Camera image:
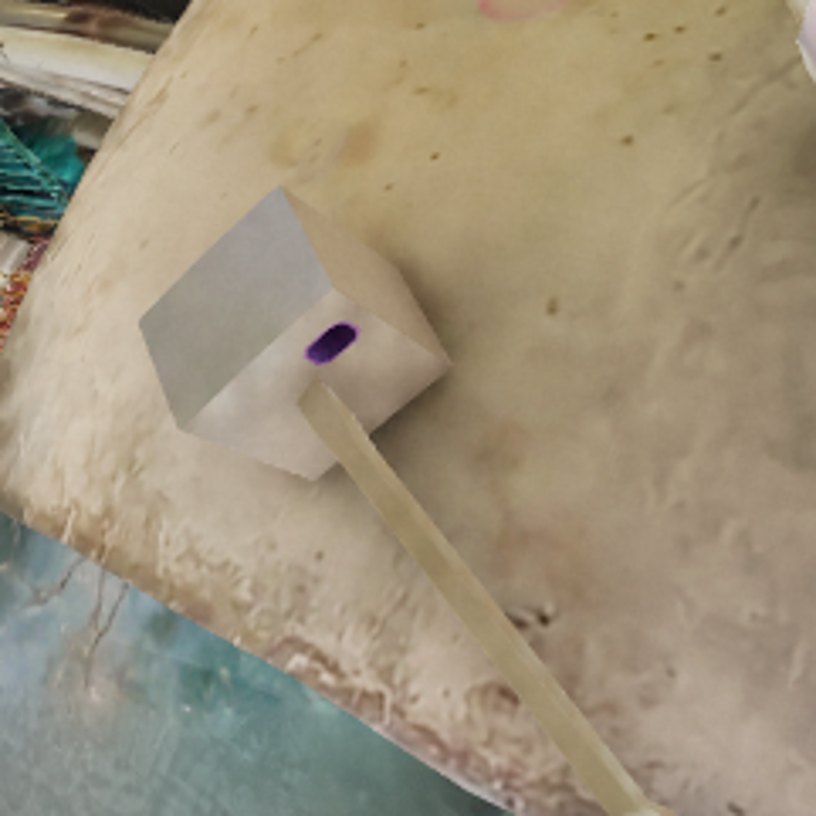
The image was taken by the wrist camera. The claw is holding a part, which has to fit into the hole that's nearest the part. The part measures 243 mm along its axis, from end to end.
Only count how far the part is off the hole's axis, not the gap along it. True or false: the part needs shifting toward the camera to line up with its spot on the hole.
True
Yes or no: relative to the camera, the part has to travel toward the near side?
Yes
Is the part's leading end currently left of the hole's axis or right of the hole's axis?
Left
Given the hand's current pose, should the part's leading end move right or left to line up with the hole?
Right
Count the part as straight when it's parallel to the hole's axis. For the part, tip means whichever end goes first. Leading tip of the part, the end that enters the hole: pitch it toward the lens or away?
Toward the lens
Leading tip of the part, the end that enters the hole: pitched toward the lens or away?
Away
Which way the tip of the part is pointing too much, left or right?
It points too much to the left.
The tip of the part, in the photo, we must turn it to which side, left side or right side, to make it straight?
right
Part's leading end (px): [307, 389]
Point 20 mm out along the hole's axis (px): [364, 406]
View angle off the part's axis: 49 deg
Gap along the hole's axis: 4.6 mm
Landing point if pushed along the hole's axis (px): [300, 375]
